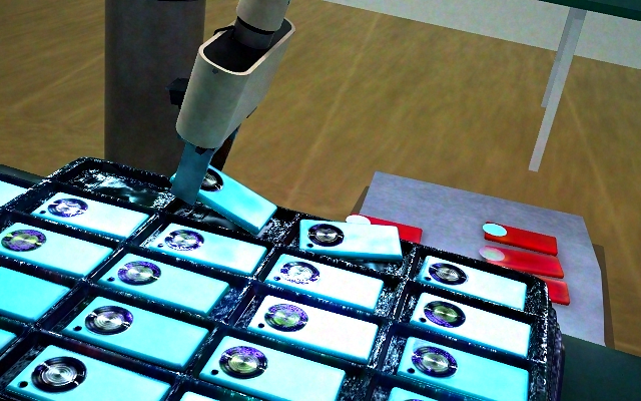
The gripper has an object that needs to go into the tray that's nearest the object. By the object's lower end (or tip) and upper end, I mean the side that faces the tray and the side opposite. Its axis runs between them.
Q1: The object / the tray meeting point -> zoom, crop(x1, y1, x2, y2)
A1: crop(90, 90, 370, 370)
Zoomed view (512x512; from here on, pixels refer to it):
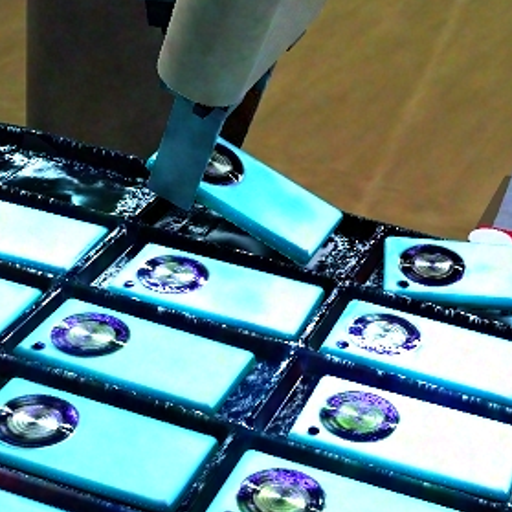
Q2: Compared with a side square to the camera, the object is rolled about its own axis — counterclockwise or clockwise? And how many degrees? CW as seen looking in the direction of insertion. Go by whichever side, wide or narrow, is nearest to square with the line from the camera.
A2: clockwise, 11°
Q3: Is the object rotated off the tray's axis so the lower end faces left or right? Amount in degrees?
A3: left, 16°
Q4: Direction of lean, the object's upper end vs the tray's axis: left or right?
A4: right
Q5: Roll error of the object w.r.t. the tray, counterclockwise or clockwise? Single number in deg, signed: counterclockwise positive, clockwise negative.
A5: -1
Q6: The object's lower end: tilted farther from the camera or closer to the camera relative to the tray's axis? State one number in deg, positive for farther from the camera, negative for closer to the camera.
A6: 11
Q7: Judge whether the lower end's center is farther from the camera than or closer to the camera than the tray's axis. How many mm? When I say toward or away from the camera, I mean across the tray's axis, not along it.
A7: closer, 5 mm
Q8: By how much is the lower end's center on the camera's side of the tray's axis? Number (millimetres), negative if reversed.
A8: 5
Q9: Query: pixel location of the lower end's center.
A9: (245, 195)
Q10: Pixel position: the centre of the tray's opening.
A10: (260, 222)
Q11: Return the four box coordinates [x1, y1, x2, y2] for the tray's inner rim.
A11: [134, 172, 381, 278]
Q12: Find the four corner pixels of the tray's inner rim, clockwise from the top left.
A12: (134, 220), (186, 172), (381, 224), (342, 278)
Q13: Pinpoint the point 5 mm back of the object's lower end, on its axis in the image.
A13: (248, 188)
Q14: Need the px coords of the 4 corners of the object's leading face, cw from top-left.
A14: (142, 168), (189, 126), (342, 220), (304, 268)
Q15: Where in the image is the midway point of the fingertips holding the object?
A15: (193, 169)
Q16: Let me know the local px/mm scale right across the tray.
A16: 1.7
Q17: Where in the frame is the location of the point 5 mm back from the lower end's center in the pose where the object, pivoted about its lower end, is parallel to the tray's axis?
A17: (245, 187)
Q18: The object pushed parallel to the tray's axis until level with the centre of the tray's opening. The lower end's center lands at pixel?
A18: (242, 225)
